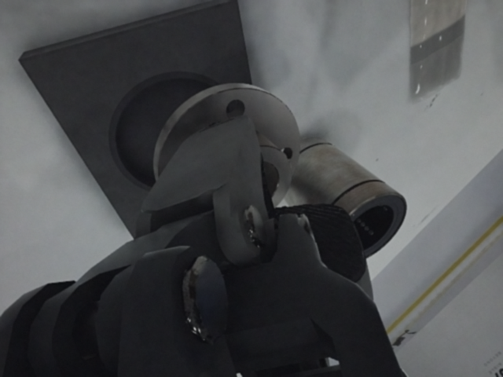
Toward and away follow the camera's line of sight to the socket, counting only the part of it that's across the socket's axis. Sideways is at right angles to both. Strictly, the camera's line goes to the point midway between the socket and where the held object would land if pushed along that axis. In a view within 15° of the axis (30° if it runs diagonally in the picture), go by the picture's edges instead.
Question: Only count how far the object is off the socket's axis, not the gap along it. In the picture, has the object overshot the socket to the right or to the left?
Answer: It has overshot to the right.
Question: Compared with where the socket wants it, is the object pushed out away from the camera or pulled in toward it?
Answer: Pulled in
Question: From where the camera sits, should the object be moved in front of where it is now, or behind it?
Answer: behind
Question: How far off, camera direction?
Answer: 7.6 mm too close to the camera.
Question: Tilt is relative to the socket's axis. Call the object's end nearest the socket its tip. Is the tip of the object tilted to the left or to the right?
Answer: The tip is tilted to the left.
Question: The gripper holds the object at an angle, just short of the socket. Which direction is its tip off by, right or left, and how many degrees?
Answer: Left, 2.8 degrees
